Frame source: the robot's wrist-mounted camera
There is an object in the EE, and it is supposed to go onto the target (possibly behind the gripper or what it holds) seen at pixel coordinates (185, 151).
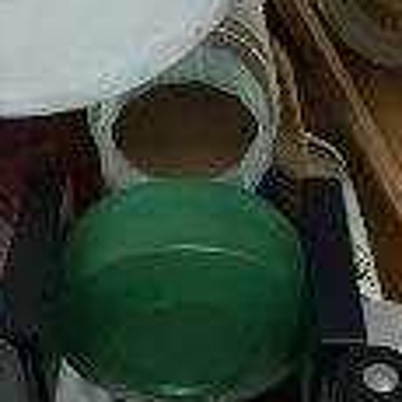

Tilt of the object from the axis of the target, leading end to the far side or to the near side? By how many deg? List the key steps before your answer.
Leading end at (183, 265)
10 mm back along its center line: (183, 311)
If it were straight, that would be at (183, 306)
The difference has a component of 6.0 px to the far side
At about 4.62 px/mm, that's 6.0 / 4.62 = 1.3 mm
Its tail end leans asin(1.3 / 10) = 7° that way, so its leading end points to the near side
Final answer: near side, 7 degrees
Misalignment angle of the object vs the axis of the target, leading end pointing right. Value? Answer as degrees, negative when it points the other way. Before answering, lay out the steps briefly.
Leading end at (183, 265)
10 mm back along its center line: (183, 311)
If it were straight, that would be at (183, 306)
The difference has a component of 0.1 px left
At about 6.34 px/mm, that's 0.1 / 6.34 = 0.0 mm
Its tail end leans asin(0.0 / 10) = 0° that way
Final answer: 0
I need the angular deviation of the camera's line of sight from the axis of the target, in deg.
33 degrees
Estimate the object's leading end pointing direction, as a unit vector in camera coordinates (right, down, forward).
[-0.05, -0.61, 0.79]
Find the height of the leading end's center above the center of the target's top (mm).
35.0 mm
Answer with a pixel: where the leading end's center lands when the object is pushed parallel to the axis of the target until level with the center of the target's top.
(182, 150)
